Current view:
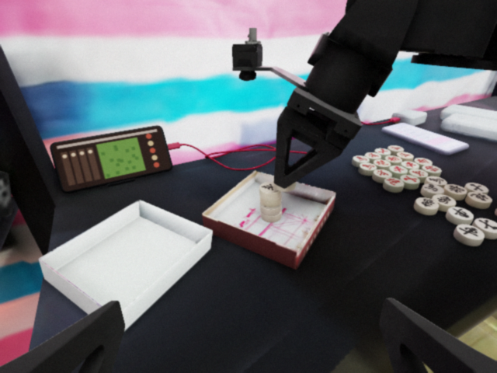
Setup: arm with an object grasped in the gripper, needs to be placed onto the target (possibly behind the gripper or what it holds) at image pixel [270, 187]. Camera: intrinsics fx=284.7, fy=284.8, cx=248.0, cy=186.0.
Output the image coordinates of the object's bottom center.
(284, 186)
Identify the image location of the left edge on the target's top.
(259, 186)
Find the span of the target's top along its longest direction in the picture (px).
22 px
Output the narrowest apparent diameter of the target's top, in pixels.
12 px
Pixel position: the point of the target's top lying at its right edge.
(281, 187)
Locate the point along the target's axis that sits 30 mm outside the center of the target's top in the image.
(270, 164)
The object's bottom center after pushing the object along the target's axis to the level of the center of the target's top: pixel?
(283, 189)
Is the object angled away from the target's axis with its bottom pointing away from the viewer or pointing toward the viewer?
toward
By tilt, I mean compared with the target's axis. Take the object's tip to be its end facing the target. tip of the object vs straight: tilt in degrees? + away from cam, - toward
-6°
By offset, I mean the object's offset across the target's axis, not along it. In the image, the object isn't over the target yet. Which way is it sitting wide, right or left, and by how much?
Right, 15.9 mm
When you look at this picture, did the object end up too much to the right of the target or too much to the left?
right
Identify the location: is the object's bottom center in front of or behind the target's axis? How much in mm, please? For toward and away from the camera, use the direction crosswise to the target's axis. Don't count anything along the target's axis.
Can't tell exactly from this view: somewhere between 11.0 mm in front and 1.0 mm in front. I'd look again from closer, or from another side.
